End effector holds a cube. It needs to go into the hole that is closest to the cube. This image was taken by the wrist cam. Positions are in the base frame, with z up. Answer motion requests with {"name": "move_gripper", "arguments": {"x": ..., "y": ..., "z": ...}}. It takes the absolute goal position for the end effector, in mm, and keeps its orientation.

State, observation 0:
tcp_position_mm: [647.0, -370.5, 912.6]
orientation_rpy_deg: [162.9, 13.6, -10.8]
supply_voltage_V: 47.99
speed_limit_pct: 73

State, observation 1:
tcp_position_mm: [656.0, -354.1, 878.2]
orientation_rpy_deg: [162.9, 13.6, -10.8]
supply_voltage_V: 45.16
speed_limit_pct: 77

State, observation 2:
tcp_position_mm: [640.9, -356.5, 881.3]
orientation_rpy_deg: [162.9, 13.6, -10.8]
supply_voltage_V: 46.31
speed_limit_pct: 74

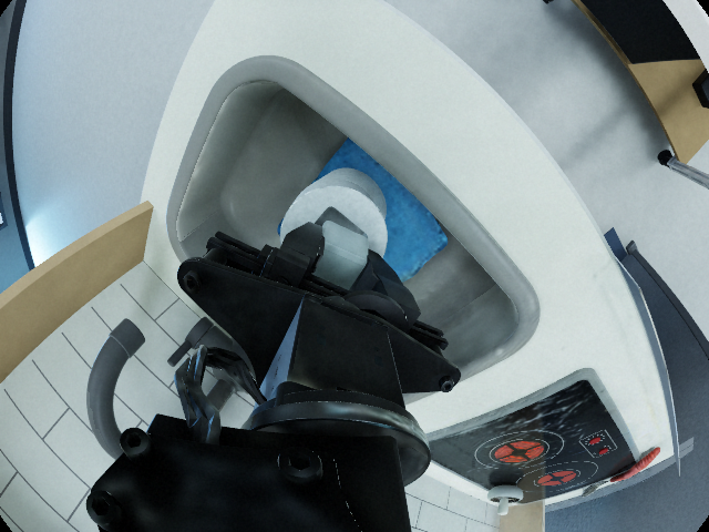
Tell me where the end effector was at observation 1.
[656.0, -354.1, 878.2]
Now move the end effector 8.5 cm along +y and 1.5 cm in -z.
{"name": "move_gripper", "arguments": {"x": 640.9, "y": -271.5, "z": 866.3}}
